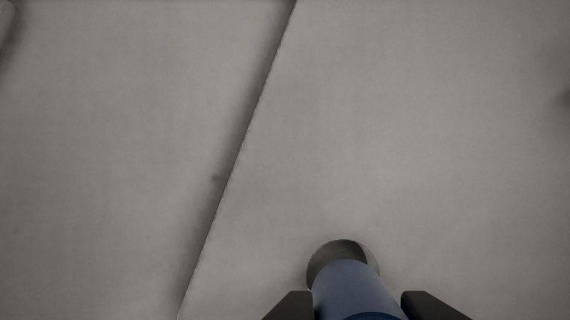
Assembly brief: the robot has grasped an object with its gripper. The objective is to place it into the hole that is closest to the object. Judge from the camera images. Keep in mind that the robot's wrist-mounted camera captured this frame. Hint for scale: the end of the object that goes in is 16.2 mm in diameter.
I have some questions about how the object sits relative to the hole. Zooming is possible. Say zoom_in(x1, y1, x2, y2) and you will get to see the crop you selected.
zoom_in(290, 190, 420, 320)
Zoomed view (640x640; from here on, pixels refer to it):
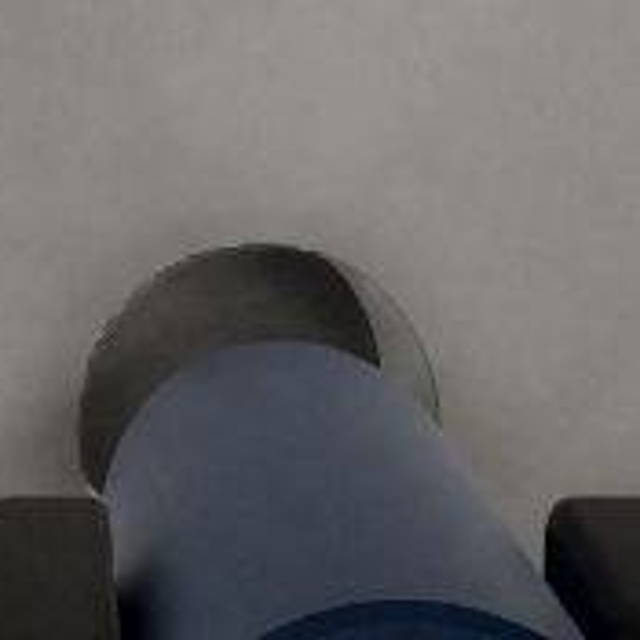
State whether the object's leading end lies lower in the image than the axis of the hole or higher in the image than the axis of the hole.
Lower
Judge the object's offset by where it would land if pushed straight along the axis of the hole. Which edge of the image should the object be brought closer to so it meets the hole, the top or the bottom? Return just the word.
top
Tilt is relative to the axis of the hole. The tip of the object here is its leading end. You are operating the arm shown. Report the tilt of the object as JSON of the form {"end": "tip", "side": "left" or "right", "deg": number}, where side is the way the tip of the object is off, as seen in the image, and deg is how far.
{"end": "tip", "side": "right", "deg": 5}
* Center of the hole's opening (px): (259, 425)
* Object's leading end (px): (282, 518)
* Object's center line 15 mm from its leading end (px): (308, 595)
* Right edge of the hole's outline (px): (439, 423)
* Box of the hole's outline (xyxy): [79, 244, 437, 606]
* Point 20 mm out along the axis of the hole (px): (335, 505)
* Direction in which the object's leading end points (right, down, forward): [0.04, 0.03, 1.00]
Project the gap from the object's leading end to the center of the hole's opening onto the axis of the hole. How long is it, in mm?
Unclear from nearly end-on: probably 0 to 11 mm. A side view would settle it.
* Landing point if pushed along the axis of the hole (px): (266, 498)
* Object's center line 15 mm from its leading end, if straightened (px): (343, 590)
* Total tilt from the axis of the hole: 5 degrees
